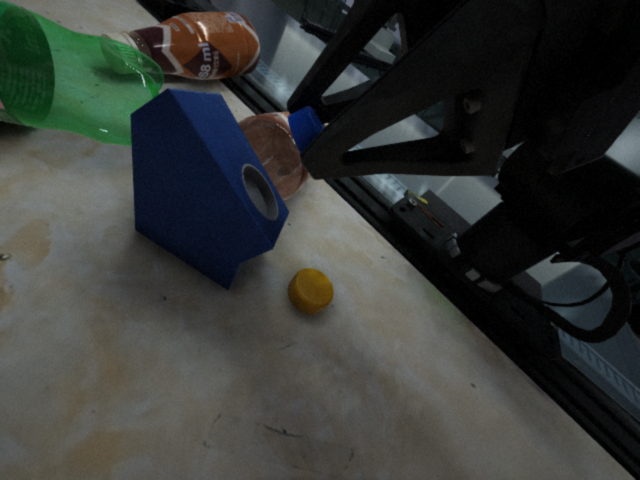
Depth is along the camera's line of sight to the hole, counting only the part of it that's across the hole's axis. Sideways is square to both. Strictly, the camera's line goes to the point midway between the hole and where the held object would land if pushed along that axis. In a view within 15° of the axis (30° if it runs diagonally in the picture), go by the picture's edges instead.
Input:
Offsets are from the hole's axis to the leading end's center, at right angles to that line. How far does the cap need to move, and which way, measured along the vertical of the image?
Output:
11.1 mm toward the bottom
